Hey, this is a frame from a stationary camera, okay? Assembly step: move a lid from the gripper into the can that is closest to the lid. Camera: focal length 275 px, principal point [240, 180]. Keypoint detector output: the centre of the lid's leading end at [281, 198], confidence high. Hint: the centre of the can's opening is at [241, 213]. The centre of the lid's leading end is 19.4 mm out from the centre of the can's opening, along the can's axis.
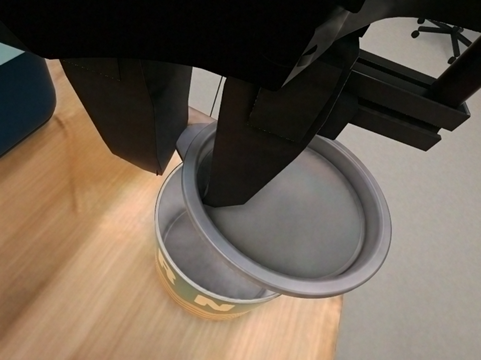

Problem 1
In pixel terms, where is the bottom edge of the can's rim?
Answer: [241, 299]
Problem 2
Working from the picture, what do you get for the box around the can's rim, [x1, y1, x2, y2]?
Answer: [159, 150, 315, 298]
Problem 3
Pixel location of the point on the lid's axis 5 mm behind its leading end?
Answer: [287, 189]
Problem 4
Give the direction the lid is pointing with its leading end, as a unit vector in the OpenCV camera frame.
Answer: [-0.26, 0.61, 0.75]
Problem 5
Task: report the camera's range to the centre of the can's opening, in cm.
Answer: 10.7 cm
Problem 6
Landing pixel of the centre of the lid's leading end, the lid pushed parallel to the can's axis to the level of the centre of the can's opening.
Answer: [263, 222]
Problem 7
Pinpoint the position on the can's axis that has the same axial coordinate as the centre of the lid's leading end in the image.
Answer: [256, 188]
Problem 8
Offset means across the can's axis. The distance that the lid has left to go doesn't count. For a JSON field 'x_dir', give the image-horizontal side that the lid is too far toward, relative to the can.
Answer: right
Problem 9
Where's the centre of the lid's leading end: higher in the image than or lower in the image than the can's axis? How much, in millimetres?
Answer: Lower, 3 mm
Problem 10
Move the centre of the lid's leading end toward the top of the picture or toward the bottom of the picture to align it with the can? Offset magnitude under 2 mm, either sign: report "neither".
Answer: Up
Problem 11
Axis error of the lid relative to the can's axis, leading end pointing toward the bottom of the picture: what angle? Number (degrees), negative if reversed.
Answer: 6
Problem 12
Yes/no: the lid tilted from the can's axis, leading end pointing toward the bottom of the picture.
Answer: Yes
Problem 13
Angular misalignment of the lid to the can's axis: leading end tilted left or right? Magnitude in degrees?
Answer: Left, 1°
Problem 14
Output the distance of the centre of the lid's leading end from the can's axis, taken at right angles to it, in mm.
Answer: 9 mm
